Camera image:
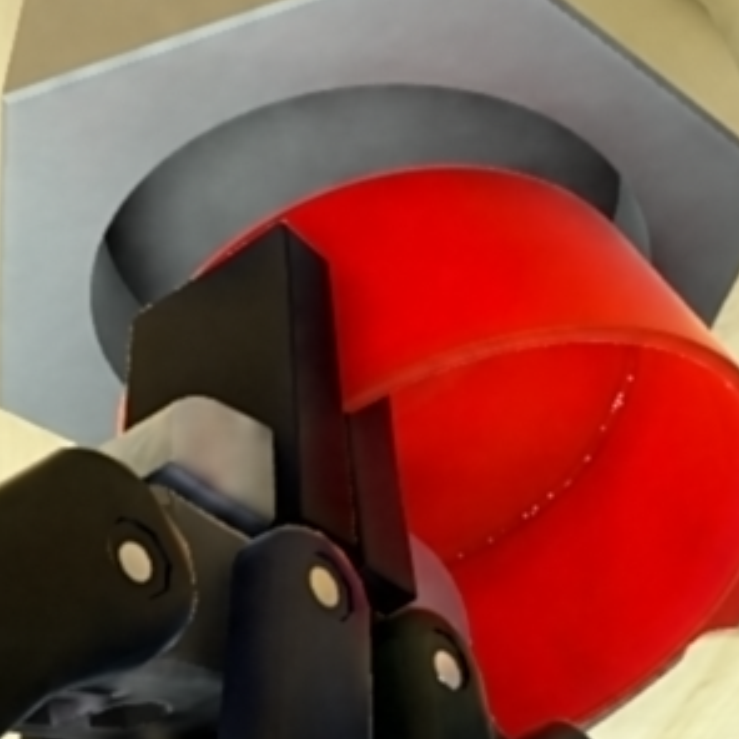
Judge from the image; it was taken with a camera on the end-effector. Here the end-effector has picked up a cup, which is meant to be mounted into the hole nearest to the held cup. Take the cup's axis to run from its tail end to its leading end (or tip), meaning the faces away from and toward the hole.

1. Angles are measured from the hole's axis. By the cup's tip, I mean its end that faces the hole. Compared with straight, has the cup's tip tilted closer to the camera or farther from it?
Farther from the camera.

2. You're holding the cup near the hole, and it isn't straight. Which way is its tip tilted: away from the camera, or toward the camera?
away

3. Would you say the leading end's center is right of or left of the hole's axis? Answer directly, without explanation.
Right

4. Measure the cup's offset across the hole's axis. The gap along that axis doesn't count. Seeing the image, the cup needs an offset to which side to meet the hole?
The left

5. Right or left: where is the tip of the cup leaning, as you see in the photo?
left

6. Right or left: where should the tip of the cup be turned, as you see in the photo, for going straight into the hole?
right

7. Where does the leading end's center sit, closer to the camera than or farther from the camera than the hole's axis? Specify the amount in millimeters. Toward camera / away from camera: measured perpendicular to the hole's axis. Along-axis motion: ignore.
Farther, 6.8 mm
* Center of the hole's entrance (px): (373, 309)
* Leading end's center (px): (391, 395)
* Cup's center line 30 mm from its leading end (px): (472, 563)
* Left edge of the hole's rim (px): (96, 337)
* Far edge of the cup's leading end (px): (416, 565)
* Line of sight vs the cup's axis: 45°
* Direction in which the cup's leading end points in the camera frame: [-0.24, -0.44, 0.86]
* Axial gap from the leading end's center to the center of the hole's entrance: 9.1 mm
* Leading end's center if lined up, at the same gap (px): (379, 362)
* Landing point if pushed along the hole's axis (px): (385, 342)
